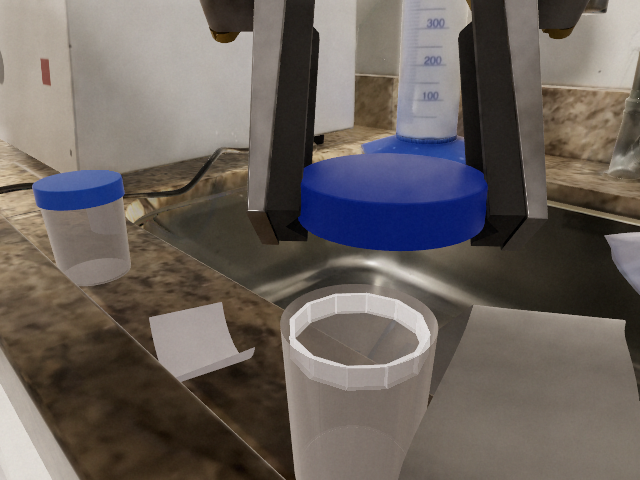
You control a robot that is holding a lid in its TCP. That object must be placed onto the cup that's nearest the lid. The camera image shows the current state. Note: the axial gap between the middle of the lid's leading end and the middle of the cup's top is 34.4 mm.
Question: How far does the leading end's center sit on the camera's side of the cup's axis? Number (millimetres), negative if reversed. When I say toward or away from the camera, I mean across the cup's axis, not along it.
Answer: +2.0
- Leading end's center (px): [389, 213]
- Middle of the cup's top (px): [358, 326]
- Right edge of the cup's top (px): [429, 329]
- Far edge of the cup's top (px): [360, 292]
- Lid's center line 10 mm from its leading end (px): [390, 174]
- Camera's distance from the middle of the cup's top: 14.3 cm
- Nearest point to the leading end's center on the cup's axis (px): [360, 210]
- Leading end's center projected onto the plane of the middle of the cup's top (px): [384, 331]
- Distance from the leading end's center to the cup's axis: 7.5 mm
